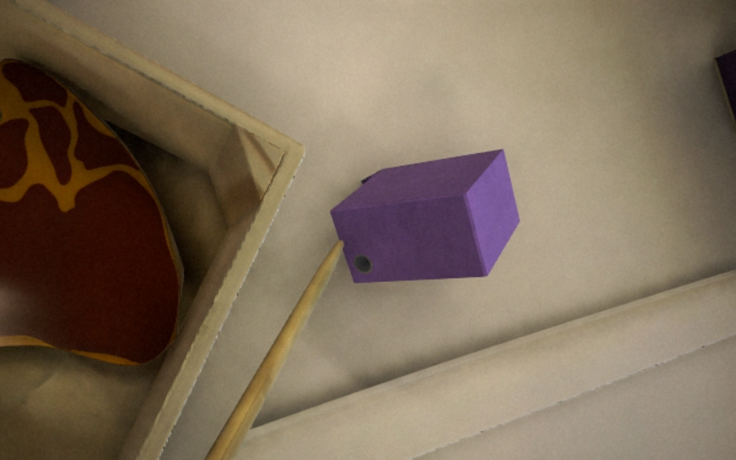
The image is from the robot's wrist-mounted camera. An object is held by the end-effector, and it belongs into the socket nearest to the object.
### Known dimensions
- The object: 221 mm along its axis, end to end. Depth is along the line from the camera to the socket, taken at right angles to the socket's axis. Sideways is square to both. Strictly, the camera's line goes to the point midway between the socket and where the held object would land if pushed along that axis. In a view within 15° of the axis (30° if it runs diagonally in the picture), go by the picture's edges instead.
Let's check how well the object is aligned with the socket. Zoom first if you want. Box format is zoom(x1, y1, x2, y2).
zoom(290, 170, 410, 290)
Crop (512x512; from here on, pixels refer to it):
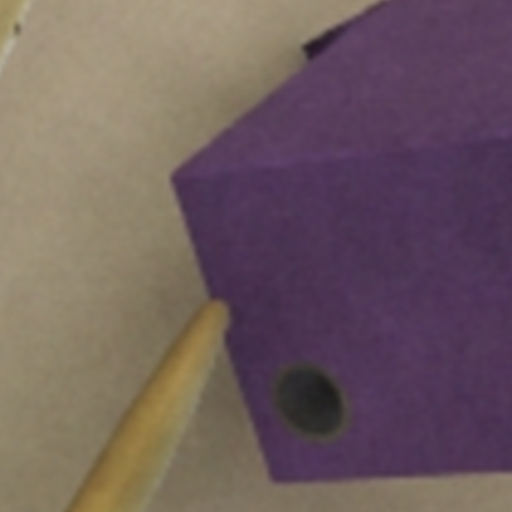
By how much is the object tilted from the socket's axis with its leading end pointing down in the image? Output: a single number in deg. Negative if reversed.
-12
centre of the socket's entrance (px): [310, 402]
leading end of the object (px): [217, 309]
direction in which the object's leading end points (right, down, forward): [0.27, -0.53, 0.80]
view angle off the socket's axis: 40°
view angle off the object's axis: 39°
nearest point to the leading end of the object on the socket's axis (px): [298, 415]
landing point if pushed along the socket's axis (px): [230, 298]
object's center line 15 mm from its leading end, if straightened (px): [109, 408]
